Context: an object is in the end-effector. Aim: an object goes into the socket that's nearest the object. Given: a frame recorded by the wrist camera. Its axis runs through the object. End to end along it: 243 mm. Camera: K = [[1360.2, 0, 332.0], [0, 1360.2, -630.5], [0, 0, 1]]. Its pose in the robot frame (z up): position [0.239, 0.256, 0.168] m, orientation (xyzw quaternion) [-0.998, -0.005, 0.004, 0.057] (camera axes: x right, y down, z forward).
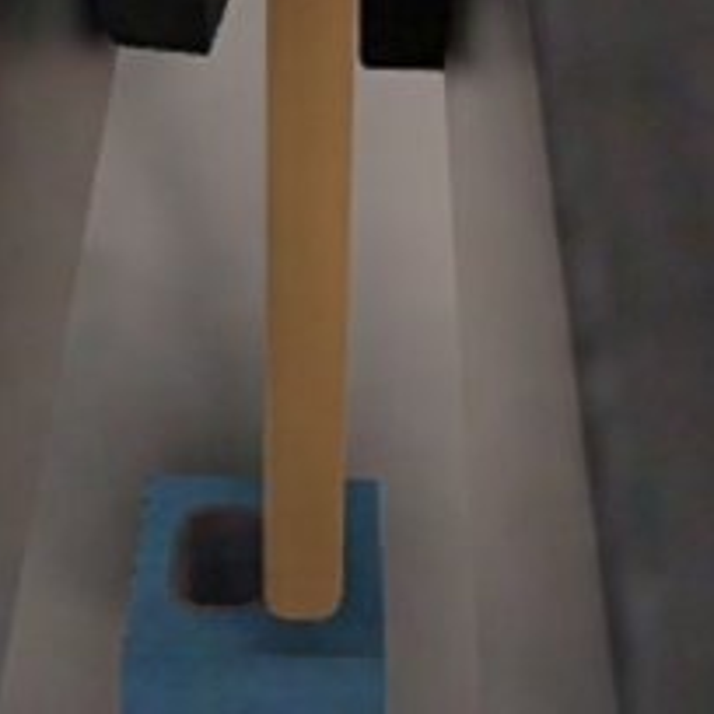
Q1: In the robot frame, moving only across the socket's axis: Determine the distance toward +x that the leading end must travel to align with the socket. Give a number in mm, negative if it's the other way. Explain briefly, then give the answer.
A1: Move to the right ≈ -7.3 mm, along [1.00, 0.01, -0.06]
Move away from the viewer ≈ 5.6 mm, along [-0.06, 0.25, -0.97]
x: -7.3 × 1.0 + 5.6 × -0.06 = -7.6 mm
Final answer: -7.6
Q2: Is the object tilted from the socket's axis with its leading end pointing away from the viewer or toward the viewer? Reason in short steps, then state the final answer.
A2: If it were straight, the object would be seen about 40° from end-on
It's seen about 31° from end-on
Its tail end leans 40 - 31 = 9° toward the viewer, so its leading end points away from the viewer
Final answer: away
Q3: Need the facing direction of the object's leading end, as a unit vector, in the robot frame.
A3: [-0.01, -0.92, -0.40]
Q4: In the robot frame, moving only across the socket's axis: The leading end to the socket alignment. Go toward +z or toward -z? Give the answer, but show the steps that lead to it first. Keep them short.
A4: Move to the right ≈ -7.3 mm, along [1.00, 0.01, -0.06]
Move away from the viewer ≈ 5.6 mm, along [-0.06, 0.25, -0.97]
z: -7.3 × -0.06 + 5.6 × -0.97 = -5.0 mm
Final answer: -z
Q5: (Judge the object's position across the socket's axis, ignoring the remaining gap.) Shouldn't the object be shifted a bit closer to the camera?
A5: No
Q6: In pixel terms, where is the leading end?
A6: [303, 581]
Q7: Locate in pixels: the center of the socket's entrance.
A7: [224, 557]
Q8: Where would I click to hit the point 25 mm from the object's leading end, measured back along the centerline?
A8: [306, 378]
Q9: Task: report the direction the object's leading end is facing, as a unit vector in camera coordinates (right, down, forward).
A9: [-0.02, 0.96, 0.29]
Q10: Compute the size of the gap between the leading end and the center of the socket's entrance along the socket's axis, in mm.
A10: 3.5
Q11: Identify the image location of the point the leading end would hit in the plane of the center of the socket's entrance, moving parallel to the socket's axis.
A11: [303, 614]
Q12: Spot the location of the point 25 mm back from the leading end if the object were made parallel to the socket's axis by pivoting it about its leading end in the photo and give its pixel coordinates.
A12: [304, 336]
